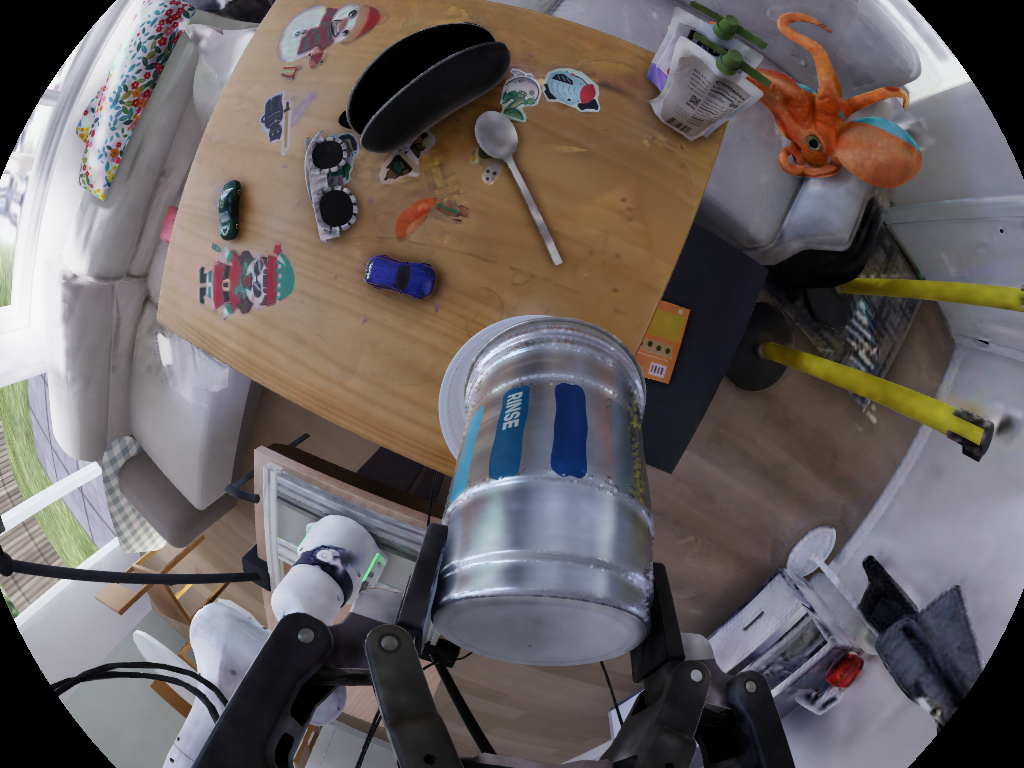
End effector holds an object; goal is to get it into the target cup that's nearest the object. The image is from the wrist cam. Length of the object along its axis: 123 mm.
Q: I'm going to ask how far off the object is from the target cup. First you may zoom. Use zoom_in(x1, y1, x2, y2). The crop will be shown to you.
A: zoom_in(230, 238, 760, 768)
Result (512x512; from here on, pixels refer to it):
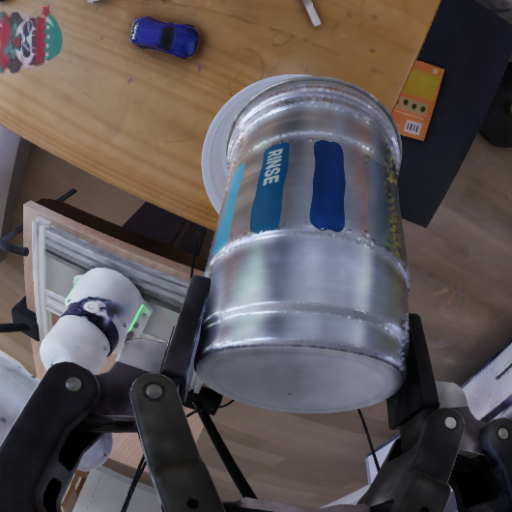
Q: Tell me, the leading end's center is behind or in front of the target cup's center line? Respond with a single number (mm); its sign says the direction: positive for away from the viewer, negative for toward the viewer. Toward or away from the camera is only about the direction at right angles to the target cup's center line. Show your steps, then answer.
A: Leading end at [313, 157], target cup at [294, 170]
Gap along the axis ≈ 23.3 mm
Pushed straight in, it lands at [311, 146]
Its miss has a component of 22.7 px toward the viewer
Scale that way ≈ 1.58 px/mm
Offset = 22.7 / 1.58 = 14.4 mm
So: -14.4
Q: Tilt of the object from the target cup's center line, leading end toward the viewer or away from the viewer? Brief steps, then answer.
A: Leading end at [313, 157]
50 mm back along its center line: [310, 224]
If it were straight, that would be at [319, 192]
The difference has a component of 33.8 px away from the viewer
At about 2.15 px/mm, that's 33.8 / 2.15 = 15.7 mm
Its rear end leans asin(15.7 / 50) = 18° that way, so its leading end points toward the viewer
So: Toward
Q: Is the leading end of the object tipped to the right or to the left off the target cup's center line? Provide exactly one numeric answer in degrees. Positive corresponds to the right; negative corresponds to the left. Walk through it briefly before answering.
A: Leading end at [313, 157]
50 mm back along its center line: [310, 224]
If it were straight, that would be at [319, 192]
The difference has a component of 9.3 px to the left
At about 2.37 px/mm, that's 9.3 / 2.37 = 3.9 mm
Its rear end leans asin(3.9 / 50) = 4° that way, so its leading end points to the right
So: 4
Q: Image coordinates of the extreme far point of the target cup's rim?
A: [299, 248]
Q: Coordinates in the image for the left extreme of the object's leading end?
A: [227, 159]
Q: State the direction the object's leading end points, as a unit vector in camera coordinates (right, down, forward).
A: [0.11, -0.54, 0.84]
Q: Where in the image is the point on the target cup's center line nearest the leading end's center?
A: [293, 184]
